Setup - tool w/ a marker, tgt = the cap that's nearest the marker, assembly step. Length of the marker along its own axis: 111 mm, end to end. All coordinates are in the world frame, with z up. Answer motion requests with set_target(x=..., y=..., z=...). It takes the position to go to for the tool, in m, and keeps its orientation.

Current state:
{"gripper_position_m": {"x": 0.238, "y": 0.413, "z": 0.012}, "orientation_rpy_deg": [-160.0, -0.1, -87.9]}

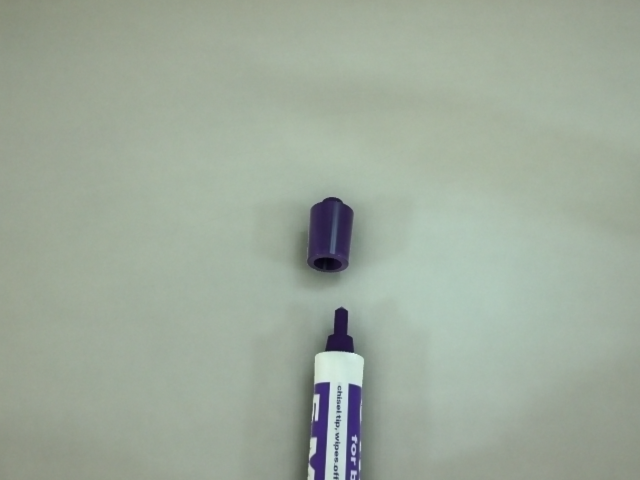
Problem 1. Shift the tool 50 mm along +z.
set_target(x=0.238, y=0.413, z=0.062)
